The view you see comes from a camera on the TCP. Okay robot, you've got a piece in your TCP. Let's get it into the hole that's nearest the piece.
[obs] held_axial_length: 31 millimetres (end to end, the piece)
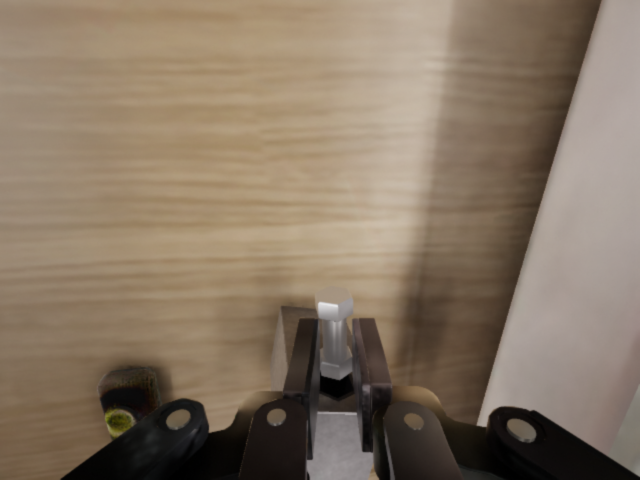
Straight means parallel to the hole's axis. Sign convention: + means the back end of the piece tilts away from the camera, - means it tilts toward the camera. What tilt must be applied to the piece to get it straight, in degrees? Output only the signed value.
+8
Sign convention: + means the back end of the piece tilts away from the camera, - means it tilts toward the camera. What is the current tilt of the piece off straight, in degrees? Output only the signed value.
-8
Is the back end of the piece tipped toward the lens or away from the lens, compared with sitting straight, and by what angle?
Toward the lens, 8°
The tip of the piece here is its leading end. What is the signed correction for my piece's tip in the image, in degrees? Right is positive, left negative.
-12°
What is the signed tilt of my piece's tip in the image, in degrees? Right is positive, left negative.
12°
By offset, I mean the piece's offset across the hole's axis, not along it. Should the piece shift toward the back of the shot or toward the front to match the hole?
Toward the front
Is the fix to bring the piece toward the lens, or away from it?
Toward the lens, 3 mm.
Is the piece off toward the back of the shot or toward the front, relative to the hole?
Toward the back
